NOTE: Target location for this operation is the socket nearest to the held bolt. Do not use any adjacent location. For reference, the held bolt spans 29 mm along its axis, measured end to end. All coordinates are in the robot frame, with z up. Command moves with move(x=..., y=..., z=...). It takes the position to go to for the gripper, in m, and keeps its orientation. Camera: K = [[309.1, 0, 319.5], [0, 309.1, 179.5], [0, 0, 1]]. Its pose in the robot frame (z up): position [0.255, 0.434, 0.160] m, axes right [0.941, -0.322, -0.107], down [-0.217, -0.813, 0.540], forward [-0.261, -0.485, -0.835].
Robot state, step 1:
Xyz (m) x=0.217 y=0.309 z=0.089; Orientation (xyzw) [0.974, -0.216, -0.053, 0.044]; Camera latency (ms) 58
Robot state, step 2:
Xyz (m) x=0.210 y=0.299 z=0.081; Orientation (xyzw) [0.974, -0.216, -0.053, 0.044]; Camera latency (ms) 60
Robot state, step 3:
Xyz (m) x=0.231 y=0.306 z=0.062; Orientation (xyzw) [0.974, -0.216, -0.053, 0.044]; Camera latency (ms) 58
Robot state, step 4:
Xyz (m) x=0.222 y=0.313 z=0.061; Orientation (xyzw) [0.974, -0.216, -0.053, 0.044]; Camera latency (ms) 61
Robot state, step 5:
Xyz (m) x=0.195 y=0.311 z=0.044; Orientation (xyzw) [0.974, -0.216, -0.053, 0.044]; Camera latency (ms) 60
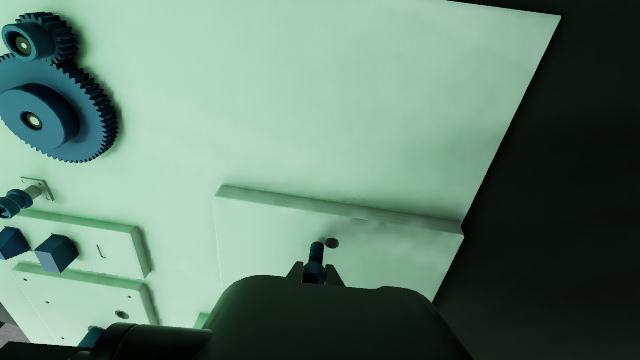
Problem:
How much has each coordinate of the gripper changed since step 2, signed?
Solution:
x=-0.015 y=0.012 z=-0.037
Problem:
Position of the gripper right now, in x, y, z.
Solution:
x=0.195 y=0.311 z=0.044
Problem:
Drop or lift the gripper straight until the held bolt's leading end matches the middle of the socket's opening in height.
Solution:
move(x=0.195, y=0.311, z=0.040)
